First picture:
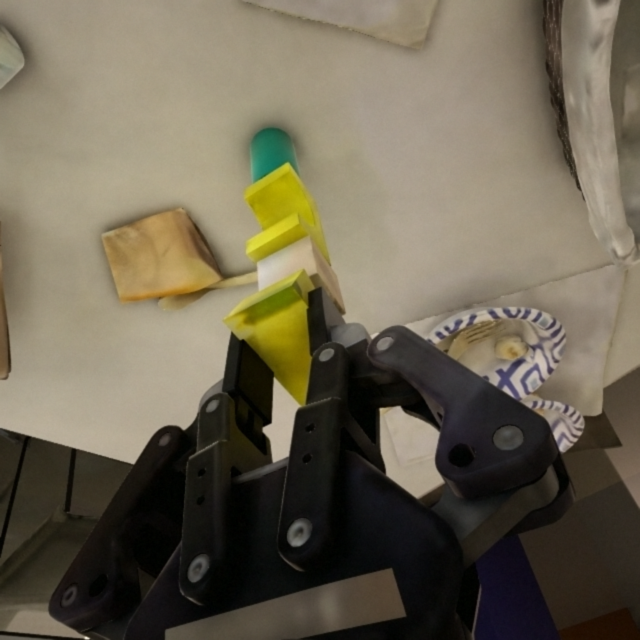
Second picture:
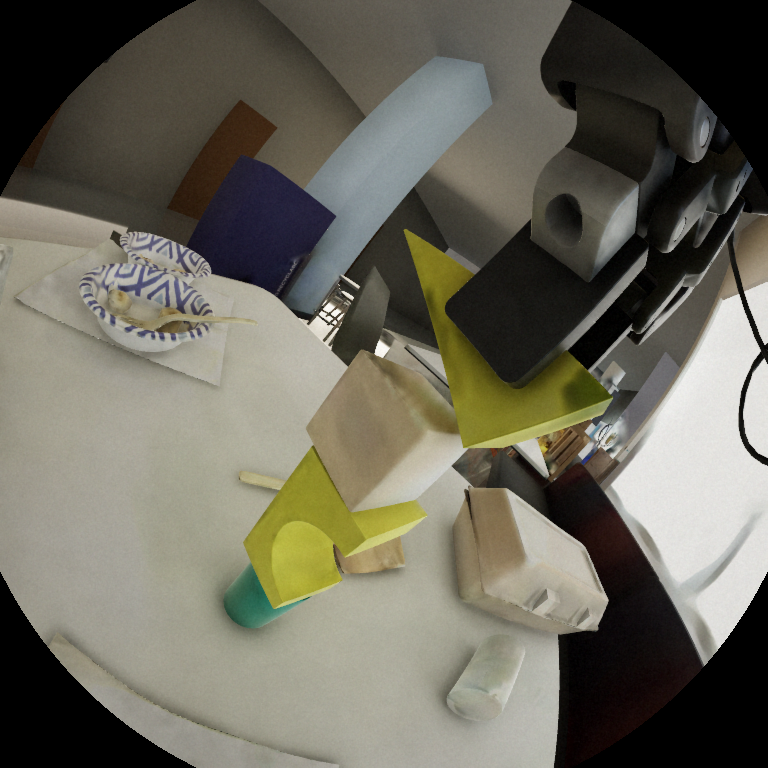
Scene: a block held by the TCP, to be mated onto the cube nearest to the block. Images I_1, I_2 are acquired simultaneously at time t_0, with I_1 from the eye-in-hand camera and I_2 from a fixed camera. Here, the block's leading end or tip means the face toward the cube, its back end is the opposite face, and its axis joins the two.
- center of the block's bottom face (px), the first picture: [308, 346]
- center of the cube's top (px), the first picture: [304, 308]
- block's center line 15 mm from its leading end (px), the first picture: [303, 359]
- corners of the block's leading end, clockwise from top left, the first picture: [243, 299], [304, 268], [371, 392], [312, 417]
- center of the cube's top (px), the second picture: [424, 394]
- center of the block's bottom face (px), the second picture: [456, 335]
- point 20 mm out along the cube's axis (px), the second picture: [475, 333]
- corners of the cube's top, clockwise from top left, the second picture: [359, 346], [421, 372], [481, 437], [430, 432]
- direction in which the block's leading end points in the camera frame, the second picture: [-0.77, 0.34, 0.54]
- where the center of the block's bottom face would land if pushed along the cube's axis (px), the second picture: [417, 382]
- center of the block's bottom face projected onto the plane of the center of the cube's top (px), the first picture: [304, 319]
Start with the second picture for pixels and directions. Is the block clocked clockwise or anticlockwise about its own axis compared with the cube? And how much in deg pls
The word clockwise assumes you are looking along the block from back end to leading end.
0°
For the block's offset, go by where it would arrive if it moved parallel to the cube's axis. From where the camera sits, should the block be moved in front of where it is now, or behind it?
in front
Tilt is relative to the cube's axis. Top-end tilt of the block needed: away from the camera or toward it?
The top end needs tilting 16° away from the camera.
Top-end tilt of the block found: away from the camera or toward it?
The top end is tilted 16° toward the camera.
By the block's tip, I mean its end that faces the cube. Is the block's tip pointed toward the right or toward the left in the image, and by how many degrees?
Toward the left, 25°
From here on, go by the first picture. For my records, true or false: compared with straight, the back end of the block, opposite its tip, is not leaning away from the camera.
True
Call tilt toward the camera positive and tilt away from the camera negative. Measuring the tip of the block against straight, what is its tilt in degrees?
-27°
